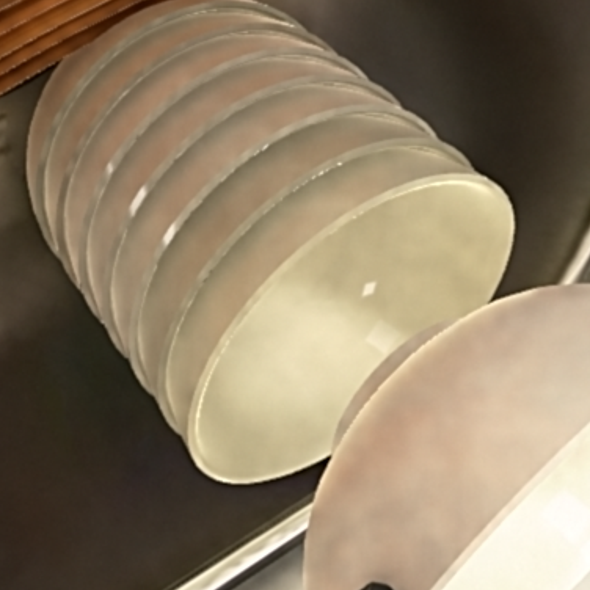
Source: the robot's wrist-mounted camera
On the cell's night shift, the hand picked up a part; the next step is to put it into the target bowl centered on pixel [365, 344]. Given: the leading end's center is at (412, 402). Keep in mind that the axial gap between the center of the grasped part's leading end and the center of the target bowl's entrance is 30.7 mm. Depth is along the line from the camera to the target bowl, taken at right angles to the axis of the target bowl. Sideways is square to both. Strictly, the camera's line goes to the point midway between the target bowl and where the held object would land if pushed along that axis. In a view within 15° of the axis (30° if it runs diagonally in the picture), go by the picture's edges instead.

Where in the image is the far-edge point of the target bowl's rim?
(410, 393)
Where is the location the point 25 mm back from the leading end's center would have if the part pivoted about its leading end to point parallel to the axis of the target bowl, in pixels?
(481, 478)
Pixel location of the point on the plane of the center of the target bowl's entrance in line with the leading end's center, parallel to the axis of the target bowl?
(334, 319)
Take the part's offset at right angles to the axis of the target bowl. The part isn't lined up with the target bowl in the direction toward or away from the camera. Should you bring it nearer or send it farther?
Farther
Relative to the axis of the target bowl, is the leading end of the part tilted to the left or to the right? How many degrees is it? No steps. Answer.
4° left
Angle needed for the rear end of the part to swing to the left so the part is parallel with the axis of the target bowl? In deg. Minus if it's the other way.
4
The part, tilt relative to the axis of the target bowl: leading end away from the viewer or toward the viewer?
Away
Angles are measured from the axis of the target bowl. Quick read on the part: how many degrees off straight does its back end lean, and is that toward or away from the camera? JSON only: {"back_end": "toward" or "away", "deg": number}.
{"back_end": "toward", "deg": 6}
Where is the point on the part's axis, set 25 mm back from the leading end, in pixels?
(484, 471)
